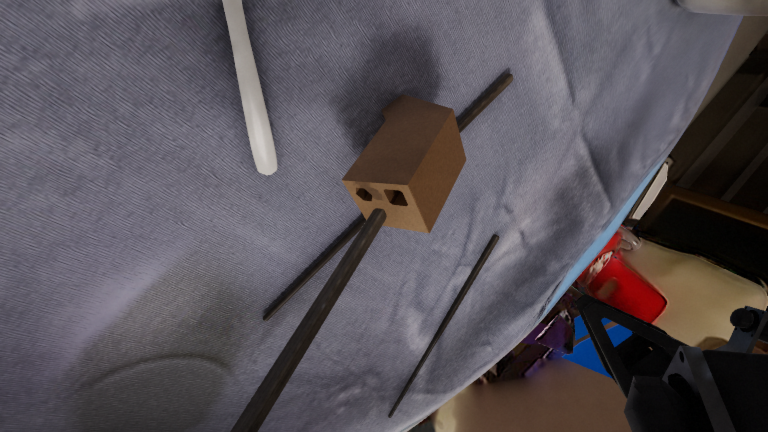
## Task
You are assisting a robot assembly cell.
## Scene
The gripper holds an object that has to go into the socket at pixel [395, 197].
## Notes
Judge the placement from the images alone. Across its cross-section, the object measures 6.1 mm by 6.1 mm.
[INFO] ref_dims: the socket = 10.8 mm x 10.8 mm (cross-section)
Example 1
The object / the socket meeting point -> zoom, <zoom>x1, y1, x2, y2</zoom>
<zoom>350, 170, 450, 270</zoom>
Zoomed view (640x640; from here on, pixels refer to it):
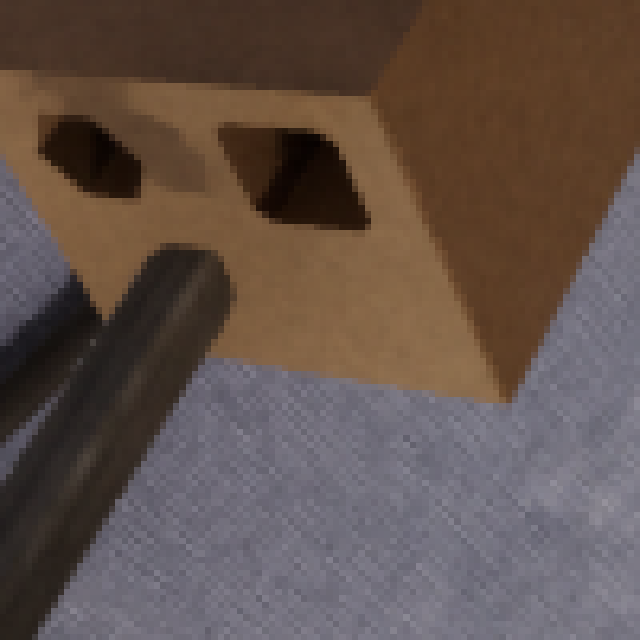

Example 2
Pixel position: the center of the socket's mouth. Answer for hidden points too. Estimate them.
(293, 178)

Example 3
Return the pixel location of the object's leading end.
(202, 264)

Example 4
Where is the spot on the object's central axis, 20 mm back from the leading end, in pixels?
(81, 457)

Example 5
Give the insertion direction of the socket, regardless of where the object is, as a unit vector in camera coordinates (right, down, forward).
[0.45, -0.74, 0.49]

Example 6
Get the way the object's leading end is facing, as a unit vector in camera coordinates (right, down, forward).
[0.42, -0.69, 0.59]

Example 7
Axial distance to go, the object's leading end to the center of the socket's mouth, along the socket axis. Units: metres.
0.006 m

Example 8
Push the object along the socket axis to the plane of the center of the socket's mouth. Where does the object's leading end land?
(240, 203)

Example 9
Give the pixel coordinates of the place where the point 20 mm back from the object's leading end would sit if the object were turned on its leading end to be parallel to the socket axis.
(74, 470)

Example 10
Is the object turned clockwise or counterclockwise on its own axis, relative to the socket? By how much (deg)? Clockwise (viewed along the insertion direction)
Can't tell exactly from this view: somewhere between 23° clockwise and 11° counterclockwise. I'd look again from closer, or from another side.

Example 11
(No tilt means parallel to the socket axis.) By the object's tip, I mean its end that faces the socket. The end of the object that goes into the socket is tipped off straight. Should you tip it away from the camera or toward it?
toward

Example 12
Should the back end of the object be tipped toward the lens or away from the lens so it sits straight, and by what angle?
Away from the lens, 7°

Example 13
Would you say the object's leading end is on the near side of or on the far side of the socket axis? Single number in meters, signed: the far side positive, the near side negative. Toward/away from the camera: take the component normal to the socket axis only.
0.007
